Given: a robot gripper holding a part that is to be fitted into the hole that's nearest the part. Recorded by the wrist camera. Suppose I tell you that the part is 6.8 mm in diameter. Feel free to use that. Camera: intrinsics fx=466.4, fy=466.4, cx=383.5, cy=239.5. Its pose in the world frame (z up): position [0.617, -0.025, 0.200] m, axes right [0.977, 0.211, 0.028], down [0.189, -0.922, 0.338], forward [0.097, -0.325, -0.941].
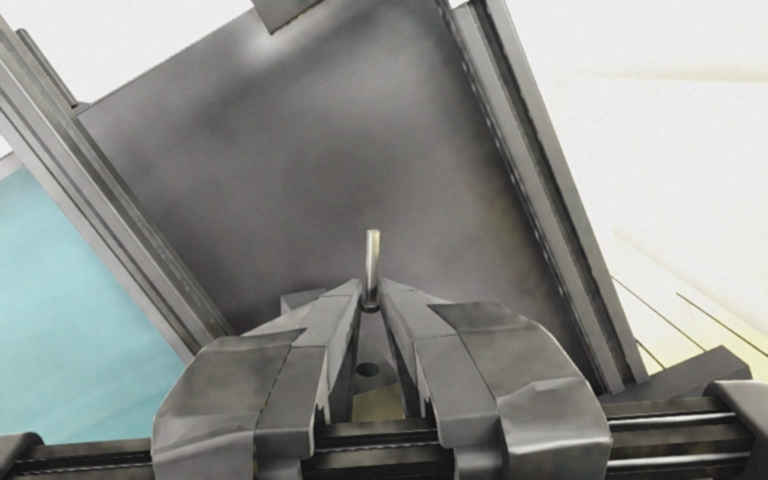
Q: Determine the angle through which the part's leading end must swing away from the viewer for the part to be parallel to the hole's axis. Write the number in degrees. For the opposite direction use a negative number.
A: 1

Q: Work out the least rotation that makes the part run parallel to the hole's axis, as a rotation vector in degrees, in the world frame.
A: [1, 0, 0]

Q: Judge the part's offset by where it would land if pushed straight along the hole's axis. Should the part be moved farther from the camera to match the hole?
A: No

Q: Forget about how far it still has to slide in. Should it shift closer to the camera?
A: Yes

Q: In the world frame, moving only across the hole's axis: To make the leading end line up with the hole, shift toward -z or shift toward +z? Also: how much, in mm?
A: +z, 5.0 mm

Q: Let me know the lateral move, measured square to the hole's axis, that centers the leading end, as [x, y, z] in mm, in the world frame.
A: [-0.3, -0.1, 5.0]

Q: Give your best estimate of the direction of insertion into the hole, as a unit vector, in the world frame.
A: [0.17, -0.98, 0.00]
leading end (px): x=370, y=309
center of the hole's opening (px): x=367, y=369
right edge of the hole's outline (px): x=379, y=369
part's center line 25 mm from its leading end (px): x=372, y=242
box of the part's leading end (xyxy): [360, 305, 379, 314]
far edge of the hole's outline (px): x=367, y=362
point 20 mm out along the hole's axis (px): x=369, y=319
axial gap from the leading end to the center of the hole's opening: 21.2 mm
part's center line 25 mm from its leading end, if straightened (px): x=372, y=242
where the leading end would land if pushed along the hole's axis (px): x=368, y=361
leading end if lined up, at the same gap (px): x=369, y=316
